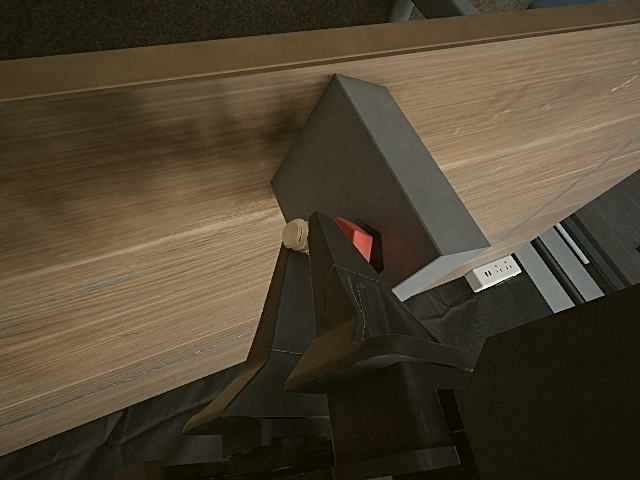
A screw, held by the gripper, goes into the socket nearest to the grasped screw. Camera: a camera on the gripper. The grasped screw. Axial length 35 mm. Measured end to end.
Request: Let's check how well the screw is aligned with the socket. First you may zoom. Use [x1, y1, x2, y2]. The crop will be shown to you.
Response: [250, 180, 420, 350]
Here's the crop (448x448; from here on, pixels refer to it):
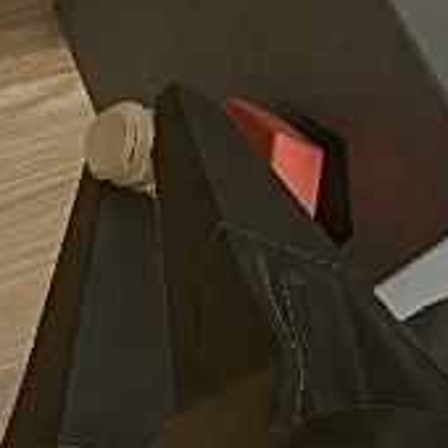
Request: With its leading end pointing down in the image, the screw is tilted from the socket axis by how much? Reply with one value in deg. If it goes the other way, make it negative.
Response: +19
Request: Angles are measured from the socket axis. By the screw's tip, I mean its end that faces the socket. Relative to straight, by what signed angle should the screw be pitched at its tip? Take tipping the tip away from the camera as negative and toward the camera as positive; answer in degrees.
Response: +8°
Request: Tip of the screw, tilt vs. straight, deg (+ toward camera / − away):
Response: -8°
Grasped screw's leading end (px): (264, 192)
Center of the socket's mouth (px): (291, 188)
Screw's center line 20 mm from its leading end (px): (180, 163)
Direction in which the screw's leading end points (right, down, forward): [0.71, 0.25, 0.66]
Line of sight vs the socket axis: 46 deg
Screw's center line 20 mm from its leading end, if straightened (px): (170, 206)
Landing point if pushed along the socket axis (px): (291, 188)
